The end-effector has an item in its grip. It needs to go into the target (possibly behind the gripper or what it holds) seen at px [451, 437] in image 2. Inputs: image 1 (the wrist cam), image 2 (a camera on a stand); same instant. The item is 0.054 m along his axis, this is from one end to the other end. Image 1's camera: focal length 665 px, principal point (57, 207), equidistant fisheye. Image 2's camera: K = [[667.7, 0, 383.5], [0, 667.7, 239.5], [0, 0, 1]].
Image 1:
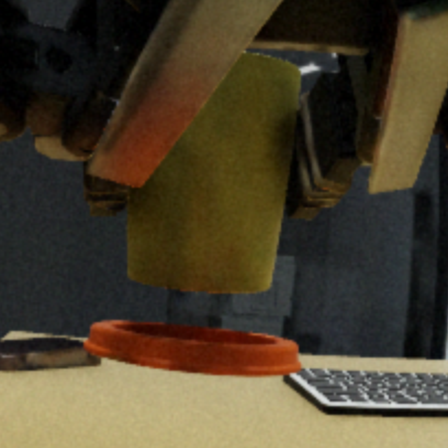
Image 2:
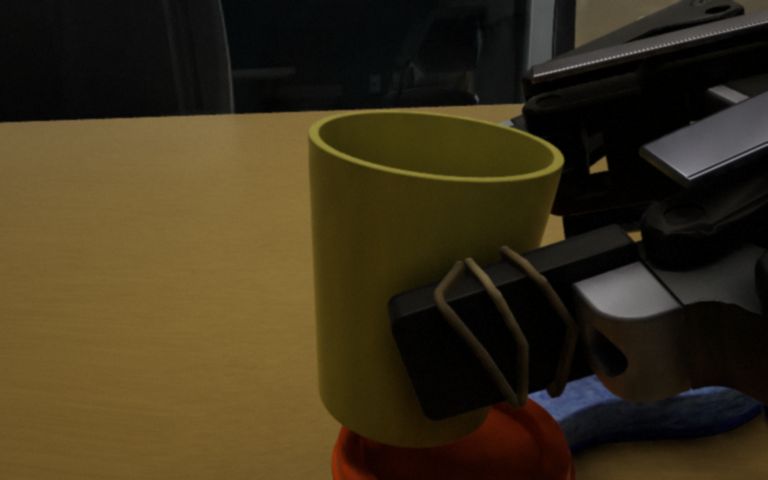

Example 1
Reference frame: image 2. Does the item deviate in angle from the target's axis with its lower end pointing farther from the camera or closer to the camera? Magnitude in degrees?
0.3° farther
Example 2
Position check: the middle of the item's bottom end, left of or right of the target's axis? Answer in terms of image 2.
left
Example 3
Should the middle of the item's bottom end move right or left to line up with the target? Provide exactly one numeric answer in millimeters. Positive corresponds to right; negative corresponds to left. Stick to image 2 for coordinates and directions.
10.0
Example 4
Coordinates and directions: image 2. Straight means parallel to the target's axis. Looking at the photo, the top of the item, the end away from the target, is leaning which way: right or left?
right
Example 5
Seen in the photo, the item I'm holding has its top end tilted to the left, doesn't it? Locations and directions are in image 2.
No
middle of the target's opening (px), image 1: (195, 333)
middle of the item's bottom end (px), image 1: (198, 282)
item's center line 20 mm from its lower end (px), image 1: (205, 202)
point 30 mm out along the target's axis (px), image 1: (206, 206)
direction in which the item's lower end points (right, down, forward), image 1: [-0.07, 1.00, 0.02]
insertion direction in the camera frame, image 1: [-0.10, 0.99, -0.09]
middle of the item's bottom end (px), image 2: (404, 390)
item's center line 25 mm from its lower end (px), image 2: (417, 284)
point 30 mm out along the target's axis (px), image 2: (454, 314)
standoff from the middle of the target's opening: 11.9 mm
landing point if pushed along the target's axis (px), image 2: (405, 437)
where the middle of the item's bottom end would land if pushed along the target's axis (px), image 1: (194, 330)
